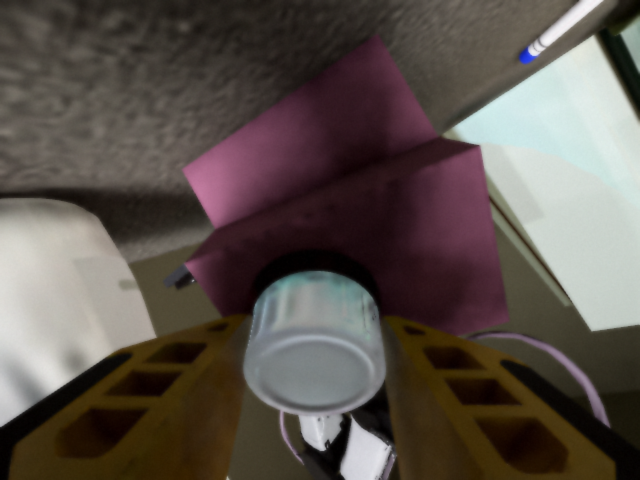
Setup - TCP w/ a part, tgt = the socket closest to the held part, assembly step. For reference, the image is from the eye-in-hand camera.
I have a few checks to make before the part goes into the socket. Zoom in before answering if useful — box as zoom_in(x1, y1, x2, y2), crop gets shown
zoom_in(200, 170, 430, 400)
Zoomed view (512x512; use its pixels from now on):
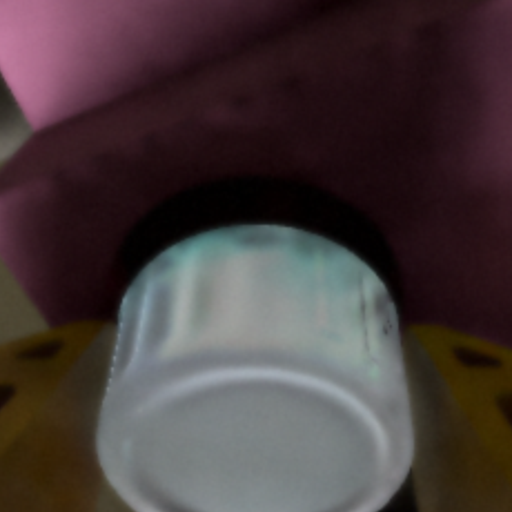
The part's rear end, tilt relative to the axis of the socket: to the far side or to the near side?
far side
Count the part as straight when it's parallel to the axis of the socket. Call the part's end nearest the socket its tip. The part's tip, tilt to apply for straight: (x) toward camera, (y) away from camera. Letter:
y
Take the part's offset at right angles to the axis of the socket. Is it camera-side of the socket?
No.
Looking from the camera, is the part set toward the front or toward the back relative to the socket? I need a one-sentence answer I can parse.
It is set toward the back.
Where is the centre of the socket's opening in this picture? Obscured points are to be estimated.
[255, 308]
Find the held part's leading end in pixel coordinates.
[258, 336]
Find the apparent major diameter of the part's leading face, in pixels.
278 px
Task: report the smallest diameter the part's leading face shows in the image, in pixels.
205 px
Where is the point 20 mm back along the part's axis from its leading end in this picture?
[255, 444]
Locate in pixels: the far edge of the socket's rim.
[252, 417]
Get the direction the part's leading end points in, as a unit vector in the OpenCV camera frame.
[0.01, -0.48, 0.88]
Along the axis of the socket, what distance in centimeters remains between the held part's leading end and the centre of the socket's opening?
0.3 cm
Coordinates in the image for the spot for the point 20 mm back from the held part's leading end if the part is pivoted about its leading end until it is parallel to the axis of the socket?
[255, 437]
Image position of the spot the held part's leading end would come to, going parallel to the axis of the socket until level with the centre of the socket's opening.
[258, 324]
